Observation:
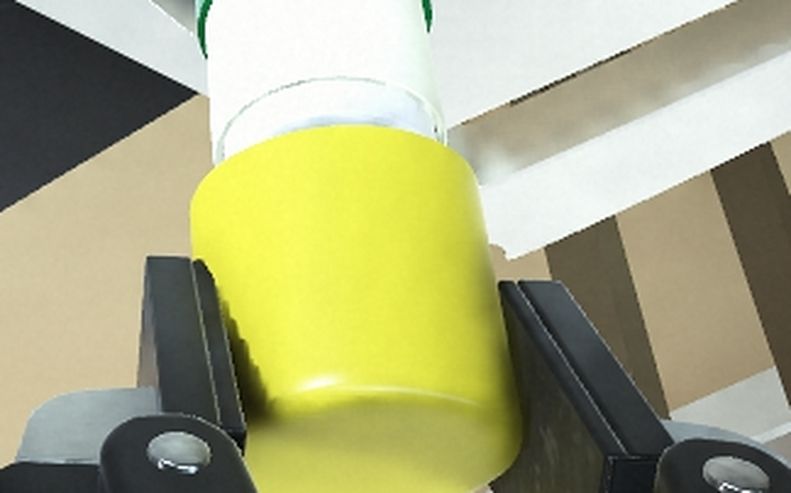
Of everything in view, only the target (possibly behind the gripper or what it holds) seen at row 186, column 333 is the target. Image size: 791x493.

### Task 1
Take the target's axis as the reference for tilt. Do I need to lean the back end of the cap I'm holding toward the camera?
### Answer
Yes.
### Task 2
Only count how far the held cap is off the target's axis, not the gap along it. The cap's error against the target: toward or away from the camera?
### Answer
Toward
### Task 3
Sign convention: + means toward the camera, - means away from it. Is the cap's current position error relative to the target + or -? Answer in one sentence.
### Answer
The error is +.
